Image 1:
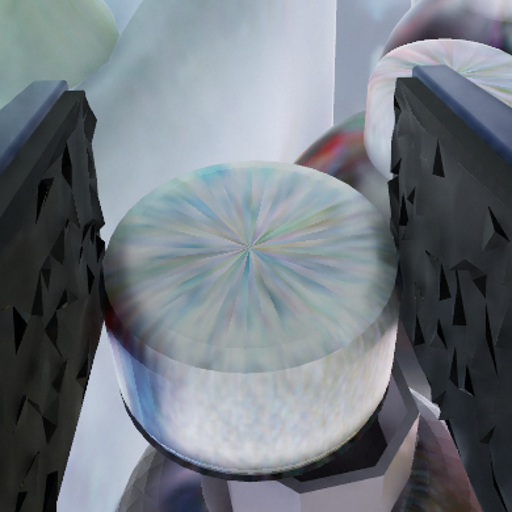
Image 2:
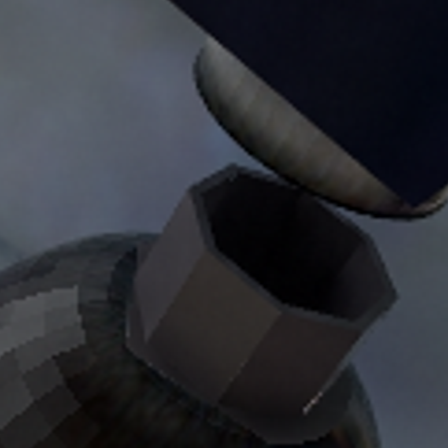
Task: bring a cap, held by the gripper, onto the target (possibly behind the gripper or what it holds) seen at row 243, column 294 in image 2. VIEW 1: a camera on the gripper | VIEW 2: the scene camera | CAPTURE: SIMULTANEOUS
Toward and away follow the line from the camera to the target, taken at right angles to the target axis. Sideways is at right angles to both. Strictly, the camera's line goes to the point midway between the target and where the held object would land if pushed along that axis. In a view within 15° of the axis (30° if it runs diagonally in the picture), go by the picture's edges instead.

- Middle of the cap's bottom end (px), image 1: (254, 357)
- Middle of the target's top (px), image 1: (314, 399)
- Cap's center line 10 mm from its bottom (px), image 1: (250, 301)
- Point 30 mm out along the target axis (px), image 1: (316, 228)
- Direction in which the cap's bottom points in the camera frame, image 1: [0.03, 0.75, 0.67]
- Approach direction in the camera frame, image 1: [0.04, 0.76, 0.65]
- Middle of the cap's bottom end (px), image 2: (323, 122)
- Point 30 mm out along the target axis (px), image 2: (440, 27)
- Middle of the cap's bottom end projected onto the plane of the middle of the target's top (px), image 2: (274, 198)
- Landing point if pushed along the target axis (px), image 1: (257, 415)

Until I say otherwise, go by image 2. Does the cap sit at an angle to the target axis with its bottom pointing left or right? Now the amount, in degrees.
1° right

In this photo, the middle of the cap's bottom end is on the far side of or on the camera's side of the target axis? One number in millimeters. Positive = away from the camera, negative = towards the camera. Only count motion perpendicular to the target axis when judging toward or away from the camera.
6.0

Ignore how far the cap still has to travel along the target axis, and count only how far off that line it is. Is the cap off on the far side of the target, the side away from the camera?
Yes

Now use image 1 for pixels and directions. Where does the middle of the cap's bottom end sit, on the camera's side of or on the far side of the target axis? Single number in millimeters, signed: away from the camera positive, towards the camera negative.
-2.3

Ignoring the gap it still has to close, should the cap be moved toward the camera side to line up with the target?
No
